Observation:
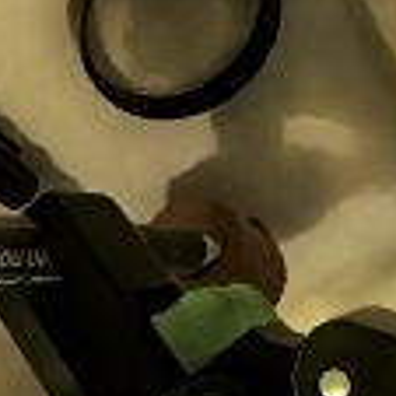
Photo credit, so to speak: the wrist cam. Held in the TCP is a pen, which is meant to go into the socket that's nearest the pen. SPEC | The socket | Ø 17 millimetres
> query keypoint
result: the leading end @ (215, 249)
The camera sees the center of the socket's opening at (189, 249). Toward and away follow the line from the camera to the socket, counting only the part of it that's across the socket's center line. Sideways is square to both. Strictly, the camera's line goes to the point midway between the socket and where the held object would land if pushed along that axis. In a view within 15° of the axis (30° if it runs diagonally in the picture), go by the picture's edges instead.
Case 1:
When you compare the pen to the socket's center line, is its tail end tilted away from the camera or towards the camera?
Towards

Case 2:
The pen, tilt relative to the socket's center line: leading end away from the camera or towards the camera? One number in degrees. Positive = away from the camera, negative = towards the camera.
7

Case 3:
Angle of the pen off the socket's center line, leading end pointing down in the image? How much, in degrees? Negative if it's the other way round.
-11

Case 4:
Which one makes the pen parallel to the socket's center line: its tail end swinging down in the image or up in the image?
Up

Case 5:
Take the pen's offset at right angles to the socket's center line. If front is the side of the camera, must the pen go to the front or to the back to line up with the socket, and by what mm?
To the back, 8.1 mm.

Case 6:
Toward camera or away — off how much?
8.1 mm toward the camera.
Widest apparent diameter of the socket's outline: 63 px
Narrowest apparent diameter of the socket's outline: 56 px
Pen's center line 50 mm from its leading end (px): (124, 250)
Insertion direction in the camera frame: [0.38, 0.29, 0.88]
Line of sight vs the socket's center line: 27°
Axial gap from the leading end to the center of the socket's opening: 3.2 mm
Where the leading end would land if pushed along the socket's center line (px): (219, 252)
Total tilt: 13°
